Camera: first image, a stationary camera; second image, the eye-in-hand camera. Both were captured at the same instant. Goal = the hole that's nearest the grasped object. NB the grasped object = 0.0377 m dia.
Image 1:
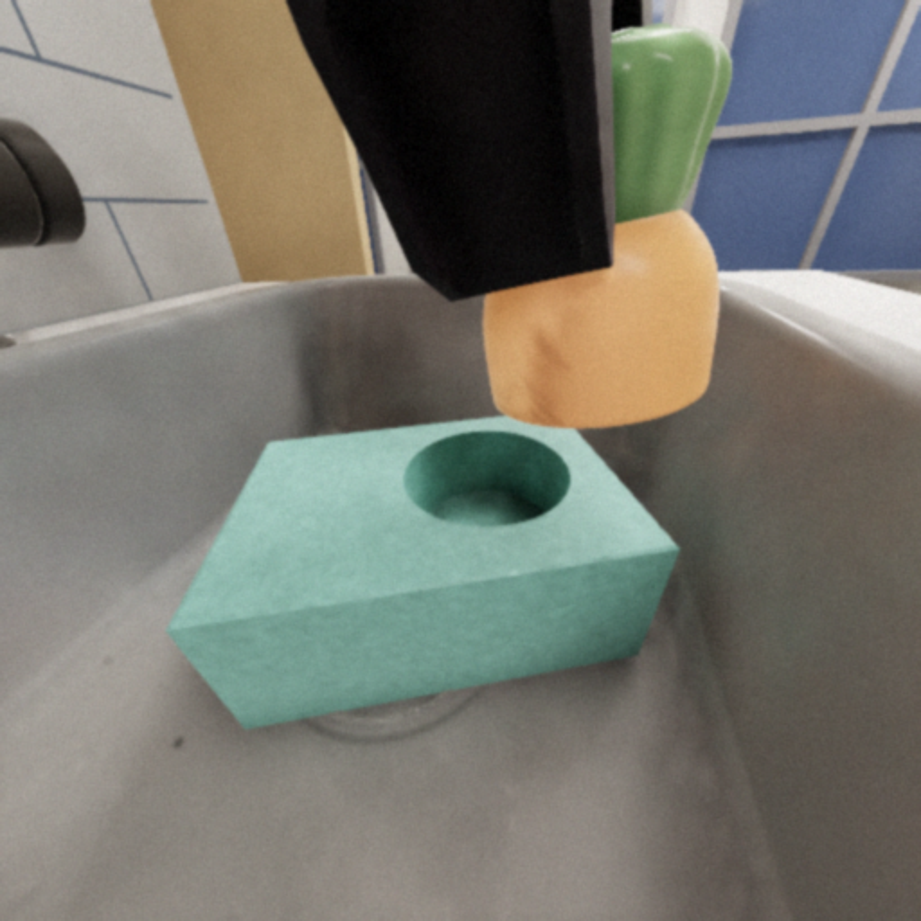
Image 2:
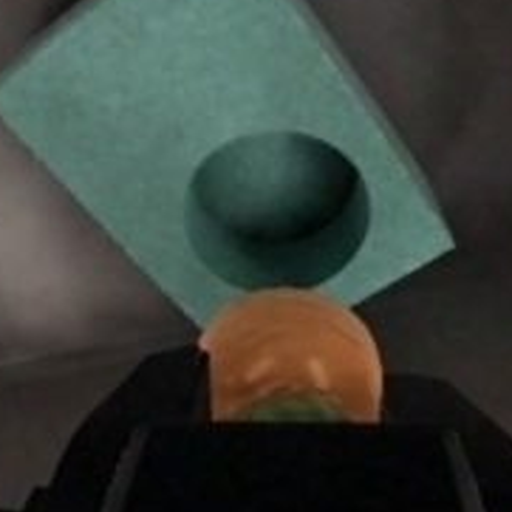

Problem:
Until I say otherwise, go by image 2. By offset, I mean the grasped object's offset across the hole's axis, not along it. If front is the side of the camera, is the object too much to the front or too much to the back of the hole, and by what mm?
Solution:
Too much to the back, 21.6 mm.
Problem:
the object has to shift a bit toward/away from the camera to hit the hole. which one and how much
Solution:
toward, 21.6 mm
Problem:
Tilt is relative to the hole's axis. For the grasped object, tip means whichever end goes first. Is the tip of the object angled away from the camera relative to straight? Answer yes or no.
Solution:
yes
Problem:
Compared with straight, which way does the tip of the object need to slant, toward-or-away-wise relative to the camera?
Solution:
Toward the camera
